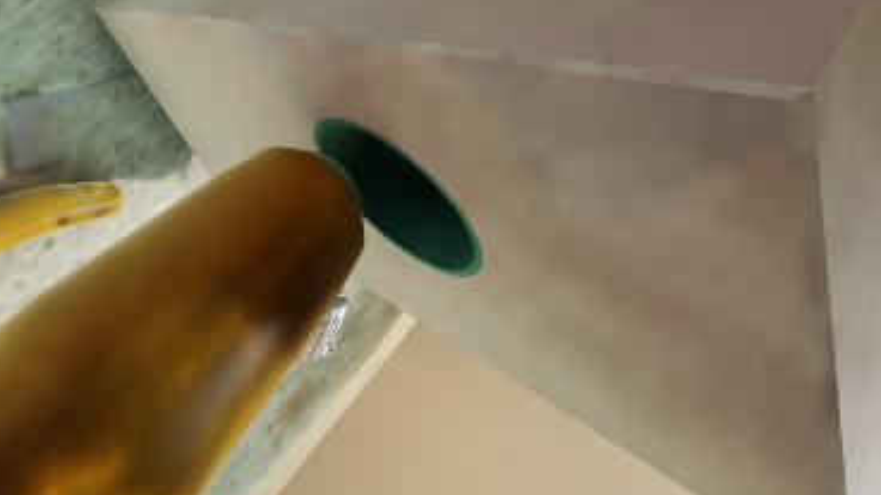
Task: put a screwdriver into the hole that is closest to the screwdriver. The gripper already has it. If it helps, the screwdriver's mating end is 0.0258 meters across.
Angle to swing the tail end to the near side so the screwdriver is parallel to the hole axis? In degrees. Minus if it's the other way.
-12
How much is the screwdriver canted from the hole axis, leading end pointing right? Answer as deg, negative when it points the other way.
0
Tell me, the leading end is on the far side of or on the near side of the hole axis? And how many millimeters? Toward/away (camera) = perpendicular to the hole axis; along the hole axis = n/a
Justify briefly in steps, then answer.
Leading end at (329,182), hole at (390,198)
Gap along the axis ≈ 4.7 mm
Pushed straight in, it lands at (351,159)
Its miss has a component of 1.4 px to the near side
Scale that way ≈ 2.65 px/mm
Offset = 1.4 / 2.65 = 0.5 mm
Final answer: Near side, 0.5 mm
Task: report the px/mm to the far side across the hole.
2.7
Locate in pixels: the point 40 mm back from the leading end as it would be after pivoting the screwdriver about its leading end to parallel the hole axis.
(94,419)
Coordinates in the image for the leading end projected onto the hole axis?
(368,222)
